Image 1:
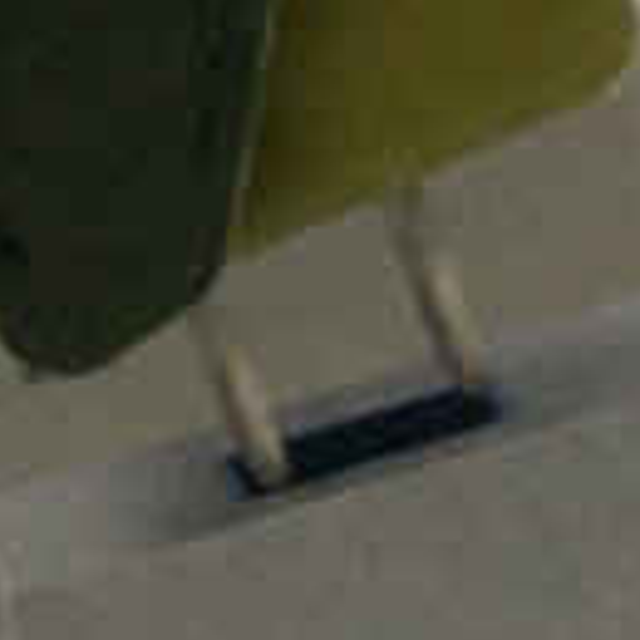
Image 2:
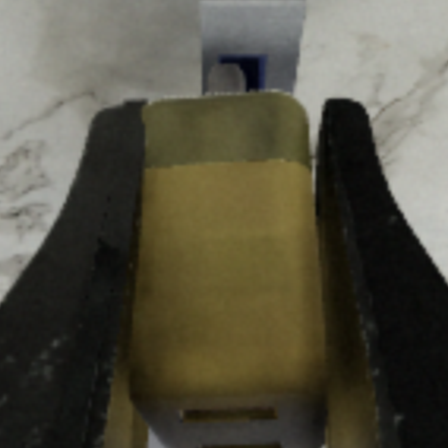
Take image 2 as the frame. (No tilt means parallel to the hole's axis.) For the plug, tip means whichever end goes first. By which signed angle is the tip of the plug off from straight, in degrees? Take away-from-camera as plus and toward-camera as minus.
+5°

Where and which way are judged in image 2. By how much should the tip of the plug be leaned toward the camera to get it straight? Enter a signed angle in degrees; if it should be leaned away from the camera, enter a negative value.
5°

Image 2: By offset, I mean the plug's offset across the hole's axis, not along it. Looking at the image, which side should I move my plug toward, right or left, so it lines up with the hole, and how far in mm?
Right, 2.1 mm

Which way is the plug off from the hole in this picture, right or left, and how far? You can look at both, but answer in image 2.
Left, 2.1 mm

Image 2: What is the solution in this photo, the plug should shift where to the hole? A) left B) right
B

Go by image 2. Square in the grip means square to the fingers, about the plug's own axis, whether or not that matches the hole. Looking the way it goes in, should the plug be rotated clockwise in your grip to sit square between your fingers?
Yes

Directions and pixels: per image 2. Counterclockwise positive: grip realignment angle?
-6°

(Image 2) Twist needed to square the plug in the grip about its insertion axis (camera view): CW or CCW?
CW

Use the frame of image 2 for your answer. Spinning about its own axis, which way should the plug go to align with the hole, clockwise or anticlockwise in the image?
It should go clockwise.
